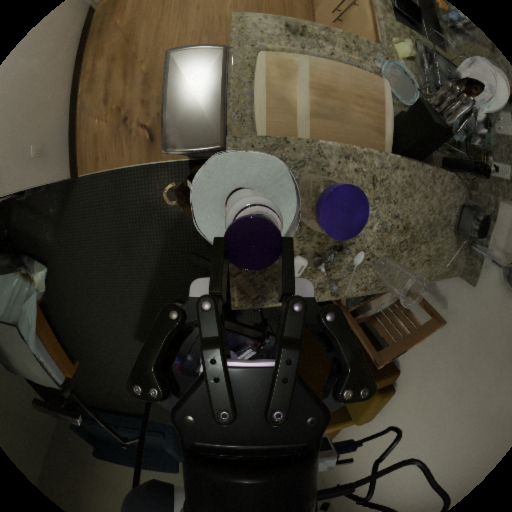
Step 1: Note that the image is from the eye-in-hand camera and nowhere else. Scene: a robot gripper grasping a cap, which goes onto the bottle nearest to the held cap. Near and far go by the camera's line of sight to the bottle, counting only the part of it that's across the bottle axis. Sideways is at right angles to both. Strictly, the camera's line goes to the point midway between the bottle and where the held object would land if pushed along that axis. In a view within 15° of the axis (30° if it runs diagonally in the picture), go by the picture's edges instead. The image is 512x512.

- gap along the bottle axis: 19.8 mm

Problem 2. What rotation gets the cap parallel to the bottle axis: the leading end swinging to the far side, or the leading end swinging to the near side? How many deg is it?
far side, 1 deg
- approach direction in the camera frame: [-0.14, -0.40, 0.91]
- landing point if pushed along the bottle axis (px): (249, 232)
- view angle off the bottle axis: 20 deg
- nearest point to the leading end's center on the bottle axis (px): (263, 241)
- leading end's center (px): (252, 242)
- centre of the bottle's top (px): (258, 232)
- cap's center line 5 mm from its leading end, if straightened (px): (253, 245)

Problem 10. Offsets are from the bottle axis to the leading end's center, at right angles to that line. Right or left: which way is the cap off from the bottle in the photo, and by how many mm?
Left, 6.2 mm

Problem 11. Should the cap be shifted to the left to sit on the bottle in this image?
No

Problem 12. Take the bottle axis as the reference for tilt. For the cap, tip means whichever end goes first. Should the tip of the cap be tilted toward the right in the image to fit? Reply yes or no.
no

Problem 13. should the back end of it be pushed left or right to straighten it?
right
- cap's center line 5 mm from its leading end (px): (252, 245)
